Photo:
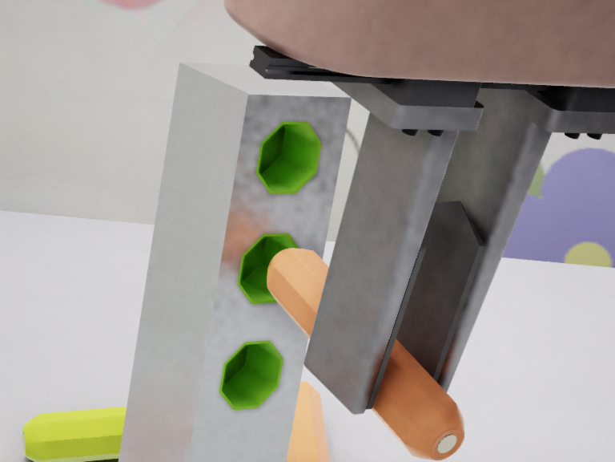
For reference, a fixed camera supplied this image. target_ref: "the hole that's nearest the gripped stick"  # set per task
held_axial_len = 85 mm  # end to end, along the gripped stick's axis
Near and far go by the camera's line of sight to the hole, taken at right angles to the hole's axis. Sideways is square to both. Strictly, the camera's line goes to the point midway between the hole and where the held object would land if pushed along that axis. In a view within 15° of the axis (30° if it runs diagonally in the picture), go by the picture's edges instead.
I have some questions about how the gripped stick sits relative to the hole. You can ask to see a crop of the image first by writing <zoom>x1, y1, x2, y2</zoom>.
<zoom>200, 170, 350, 320</zoom>
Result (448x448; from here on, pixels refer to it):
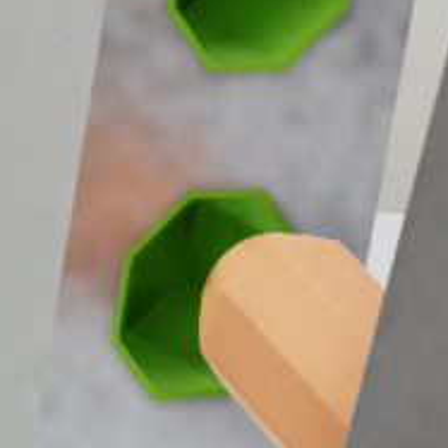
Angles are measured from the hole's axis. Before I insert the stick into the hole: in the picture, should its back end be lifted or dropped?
Lifted
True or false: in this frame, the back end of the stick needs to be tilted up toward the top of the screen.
True
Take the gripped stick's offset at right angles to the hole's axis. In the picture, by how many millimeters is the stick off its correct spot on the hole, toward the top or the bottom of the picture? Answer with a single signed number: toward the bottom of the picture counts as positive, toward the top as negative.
-3.3 mm
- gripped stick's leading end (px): [250, 279]
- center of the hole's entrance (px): [208, 294]
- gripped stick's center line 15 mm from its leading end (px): [329, 366]
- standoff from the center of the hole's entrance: 6.1 mm
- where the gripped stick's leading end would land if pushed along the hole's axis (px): [215, 259]
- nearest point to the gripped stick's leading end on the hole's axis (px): [243, 314]
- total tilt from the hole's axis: 15°
